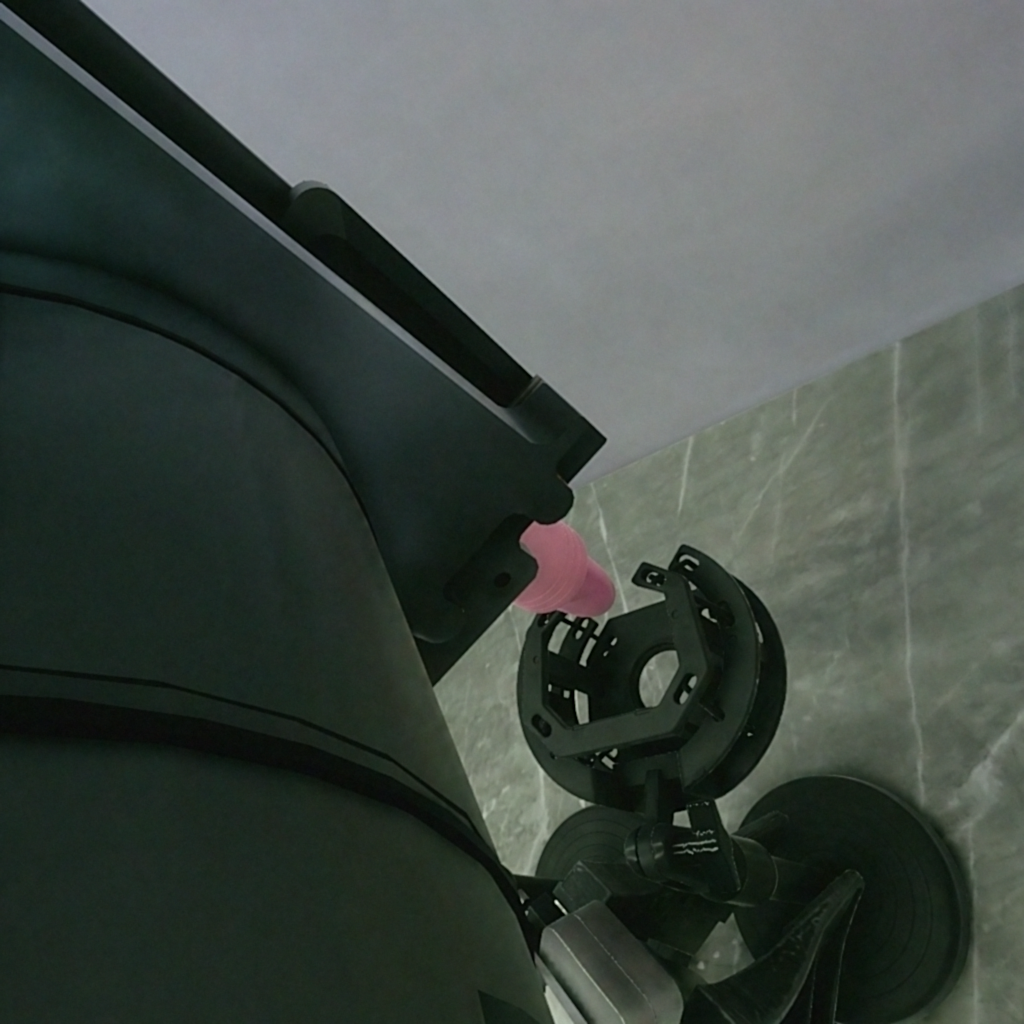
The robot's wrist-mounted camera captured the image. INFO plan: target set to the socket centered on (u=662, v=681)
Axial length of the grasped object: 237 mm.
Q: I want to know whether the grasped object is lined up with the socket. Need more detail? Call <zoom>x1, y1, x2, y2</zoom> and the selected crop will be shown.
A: <zoom>470, 440, 780, 750</zoom>
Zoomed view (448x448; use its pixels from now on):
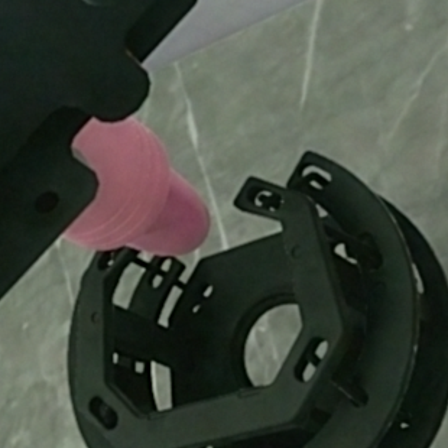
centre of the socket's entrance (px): (277, 348)
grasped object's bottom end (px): (184, 226)
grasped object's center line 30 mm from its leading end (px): (125, 192)
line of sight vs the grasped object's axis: 32.8°
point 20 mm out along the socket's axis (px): (241, 329)
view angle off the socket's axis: 32.5°
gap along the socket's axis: 49 mm
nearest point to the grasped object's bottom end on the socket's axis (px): (182, 298)
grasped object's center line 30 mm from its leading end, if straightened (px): (115, 184)
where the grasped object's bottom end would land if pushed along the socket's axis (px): (276, 283)

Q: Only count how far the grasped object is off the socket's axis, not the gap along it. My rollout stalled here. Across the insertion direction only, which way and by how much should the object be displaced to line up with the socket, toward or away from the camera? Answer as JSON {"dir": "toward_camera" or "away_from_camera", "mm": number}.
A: {"dir": "toward_camera", "mm": 11}

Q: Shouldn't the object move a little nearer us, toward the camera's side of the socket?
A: Yes

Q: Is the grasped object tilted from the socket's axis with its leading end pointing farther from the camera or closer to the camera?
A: farther
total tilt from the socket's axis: 7.3°
